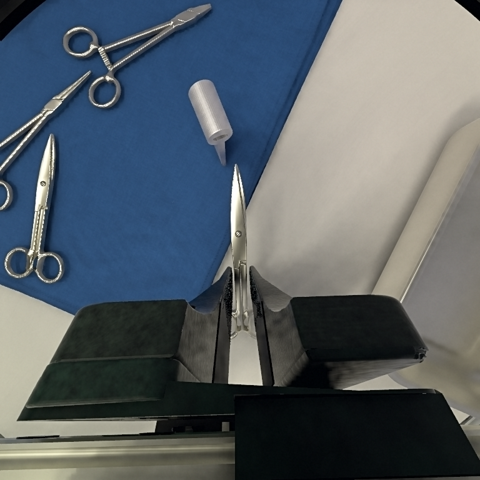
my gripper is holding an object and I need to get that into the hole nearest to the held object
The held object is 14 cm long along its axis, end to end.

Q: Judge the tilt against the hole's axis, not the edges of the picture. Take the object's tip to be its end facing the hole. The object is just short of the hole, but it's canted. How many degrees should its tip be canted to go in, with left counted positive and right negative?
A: +21°
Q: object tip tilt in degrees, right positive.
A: 21
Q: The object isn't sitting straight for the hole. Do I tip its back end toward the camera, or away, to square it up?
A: Toward
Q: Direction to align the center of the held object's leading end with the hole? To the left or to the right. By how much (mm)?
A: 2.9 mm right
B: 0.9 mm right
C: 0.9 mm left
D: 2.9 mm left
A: D
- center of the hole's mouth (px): (220, 137)
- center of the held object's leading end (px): (235, 163)
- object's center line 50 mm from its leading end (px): (239, 237)
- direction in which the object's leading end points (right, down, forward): [-0.04, -0.96, -0.27]
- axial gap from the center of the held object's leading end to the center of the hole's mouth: 19.4 mm
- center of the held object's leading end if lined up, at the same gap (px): (231, 165)
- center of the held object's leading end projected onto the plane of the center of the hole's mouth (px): (224, 135)
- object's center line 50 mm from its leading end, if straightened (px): (264, 234)
